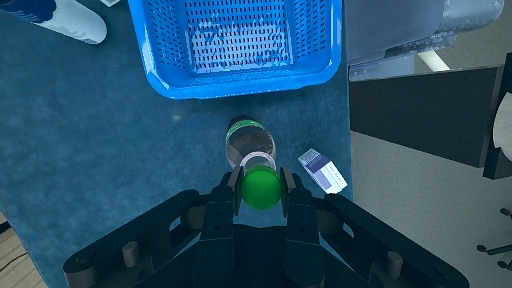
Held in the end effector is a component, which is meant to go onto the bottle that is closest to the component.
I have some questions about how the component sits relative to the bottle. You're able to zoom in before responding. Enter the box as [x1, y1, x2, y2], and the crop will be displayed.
[200, 140, 300, 240]
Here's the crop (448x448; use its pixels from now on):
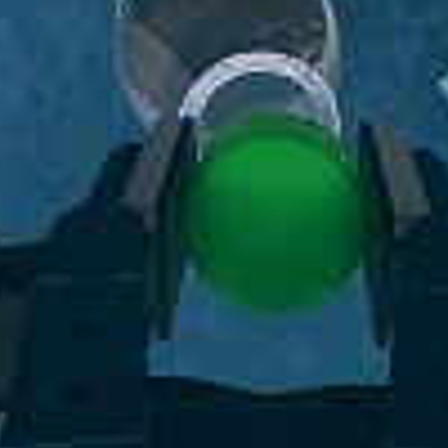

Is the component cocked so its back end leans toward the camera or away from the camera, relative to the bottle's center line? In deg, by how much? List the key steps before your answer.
Leading end at [275, 197]
10 mm back along its center line: [274, 213]
If it were straight, that would be at [285, 224]
The difference has a component of 12.8 px toward the camera
At about 5.44 px/mm, that's 12.8 / 5.44 = 2.4 mm
Its back end leans asin(2.4 / 10) = 14° that way, so its leading end points away from the camera
Answer: Toward, 14°

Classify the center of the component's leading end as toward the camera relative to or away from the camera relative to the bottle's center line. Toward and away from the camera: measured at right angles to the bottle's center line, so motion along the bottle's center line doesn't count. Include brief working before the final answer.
Leading end at [275, 197], bottle at [271, 165]
Gap along the axis ≈ 7.0 mm
Pushed straight on, it lands at [269, 180]
Its miss has a component of 13.4 px away from the camera
Scale that way ≈ 4.96 px/mm
Offset = 13.4 / 4.96 = 2.7 mm
Answer: Away

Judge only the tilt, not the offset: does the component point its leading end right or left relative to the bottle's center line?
Right
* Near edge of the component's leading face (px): [248, 115]
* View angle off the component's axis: 15°
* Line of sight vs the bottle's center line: 26°
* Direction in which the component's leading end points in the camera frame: [0.04, -0.06, 1.00]
